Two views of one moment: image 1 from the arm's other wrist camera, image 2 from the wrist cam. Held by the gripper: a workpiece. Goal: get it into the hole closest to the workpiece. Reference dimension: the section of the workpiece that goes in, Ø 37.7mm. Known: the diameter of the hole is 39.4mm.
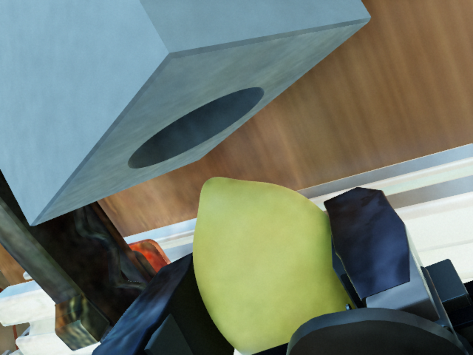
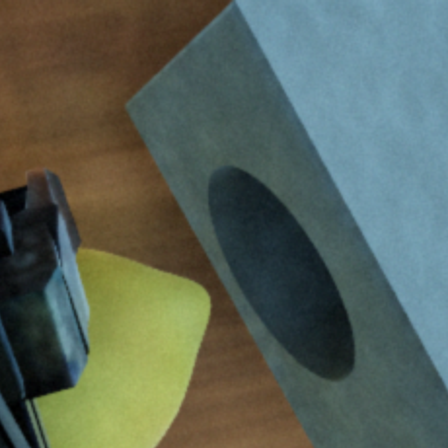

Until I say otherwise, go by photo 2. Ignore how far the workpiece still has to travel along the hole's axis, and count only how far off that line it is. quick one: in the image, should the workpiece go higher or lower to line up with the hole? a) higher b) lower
b
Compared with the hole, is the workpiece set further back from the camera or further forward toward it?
Further forward
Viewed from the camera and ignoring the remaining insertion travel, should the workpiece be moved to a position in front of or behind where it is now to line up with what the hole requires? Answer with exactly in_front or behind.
behind
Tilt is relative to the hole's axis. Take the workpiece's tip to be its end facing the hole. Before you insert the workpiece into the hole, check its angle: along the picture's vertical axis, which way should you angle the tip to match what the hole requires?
Up
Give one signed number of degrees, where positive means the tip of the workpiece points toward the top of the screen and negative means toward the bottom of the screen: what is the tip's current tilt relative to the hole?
-4
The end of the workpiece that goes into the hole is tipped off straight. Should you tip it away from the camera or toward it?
away
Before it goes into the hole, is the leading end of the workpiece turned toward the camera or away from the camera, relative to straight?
toward
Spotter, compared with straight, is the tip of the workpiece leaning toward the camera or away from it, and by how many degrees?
Toward the camera, 11°
